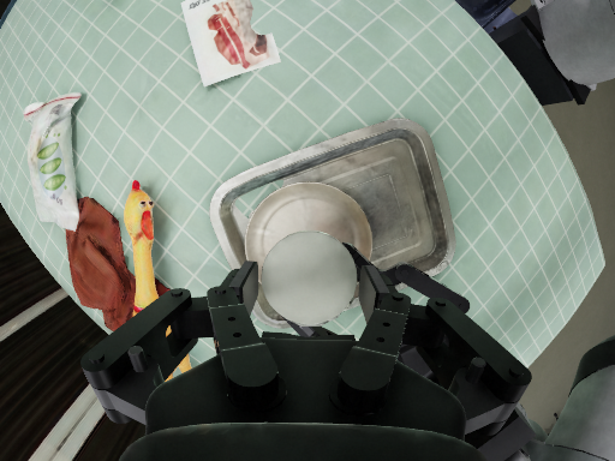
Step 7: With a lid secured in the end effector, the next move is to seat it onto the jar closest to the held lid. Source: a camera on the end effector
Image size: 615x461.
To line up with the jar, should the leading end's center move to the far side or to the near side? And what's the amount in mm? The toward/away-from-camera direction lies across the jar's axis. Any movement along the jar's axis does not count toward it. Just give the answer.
15.4 mm to the far side
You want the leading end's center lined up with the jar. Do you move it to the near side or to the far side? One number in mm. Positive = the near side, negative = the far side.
-15.4
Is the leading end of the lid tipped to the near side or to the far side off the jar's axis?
Far side
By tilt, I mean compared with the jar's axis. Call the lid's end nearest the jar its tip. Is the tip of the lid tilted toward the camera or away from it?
away
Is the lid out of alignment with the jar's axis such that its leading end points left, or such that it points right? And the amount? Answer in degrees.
1 degree right
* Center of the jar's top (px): [310, 294]
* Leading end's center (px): [312, 277]
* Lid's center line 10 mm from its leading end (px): [312, 281]
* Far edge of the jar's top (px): [312, 325]
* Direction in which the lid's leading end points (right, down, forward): [0.01, -0.05, 1.00]
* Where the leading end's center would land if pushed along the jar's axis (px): [311, 272]
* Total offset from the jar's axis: 15.5 mm
